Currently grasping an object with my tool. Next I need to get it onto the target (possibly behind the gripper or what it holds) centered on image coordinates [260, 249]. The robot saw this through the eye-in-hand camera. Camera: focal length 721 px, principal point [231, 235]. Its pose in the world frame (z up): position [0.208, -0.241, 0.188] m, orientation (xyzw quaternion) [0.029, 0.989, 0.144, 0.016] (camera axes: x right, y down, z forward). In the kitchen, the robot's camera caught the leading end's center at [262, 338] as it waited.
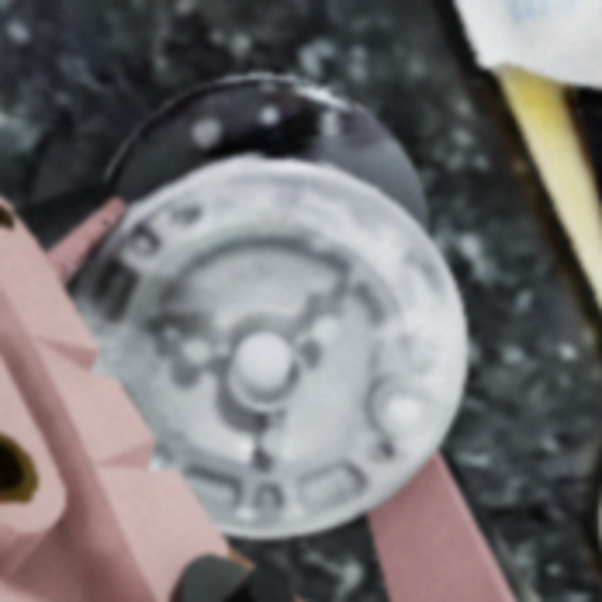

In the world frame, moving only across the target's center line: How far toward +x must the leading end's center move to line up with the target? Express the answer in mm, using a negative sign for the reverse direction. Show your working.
Move to the right ≈ 0.3 mm, along [-1.00, 0.01, 0.00]
Move away from the viewer ≈ -18.1 mm, along [0.01, 1.00, 0.00]
x: 0.3 × -1.0 + -18.1 × 0.01 = -0.5 mm
Answer: -0.5

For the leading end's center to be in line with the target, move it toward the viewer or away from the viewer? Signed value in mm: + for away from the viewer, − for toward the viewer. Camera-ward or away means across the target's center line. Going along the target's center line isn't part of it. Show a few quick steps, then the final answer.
Leading end at [262, 338], target at [260, 249]
Gap along the axis ≈ 4.6 mm
Pushed straight on, it lands at [262, 329]
Its miss has a component of 80.4 px away from the viewer
Scale that way ≈ 4.45 px/mm
Offset = 80.4 / 4.45 = 18.1 mm
Answer: -18.1

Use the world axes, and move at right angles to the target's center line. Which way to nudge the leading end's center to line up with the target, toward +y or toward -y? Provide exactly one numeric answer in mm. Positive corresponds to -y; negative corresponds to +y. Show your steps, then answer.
Move to the right ≈ 0.3 mm, along [-1.00, 0.01, 0.00]
Move away from the viewer ≈ -18.1 mm, along [0.01, 1.00, 0.00]
y: 0.3 × 0.01 + -18.1 × 1.0 = -18.1 mm
Answer: 18.1

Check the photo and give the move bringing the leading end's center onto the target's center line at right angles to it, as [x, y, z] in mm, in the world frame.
[-0.5, -18.1, 0.0]

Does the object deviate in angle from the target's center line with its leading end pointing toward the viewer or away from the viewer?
away

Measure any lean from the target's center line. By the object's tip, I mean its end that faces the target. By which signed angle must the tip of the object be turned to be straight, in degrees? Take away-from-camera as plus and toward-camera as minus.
-4°

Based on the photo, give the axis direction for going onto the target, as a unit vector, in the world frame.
[0.00, 0.00, -1.00]
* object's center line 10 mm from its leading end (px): [263, 357]
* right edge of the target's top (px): [429, 241]
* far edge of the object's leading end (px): [270, 505]
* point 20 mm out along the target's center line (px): [262, 283]
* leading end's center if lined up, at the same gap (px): [260, 256]
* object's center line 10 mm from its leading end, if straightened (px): [263, 360]
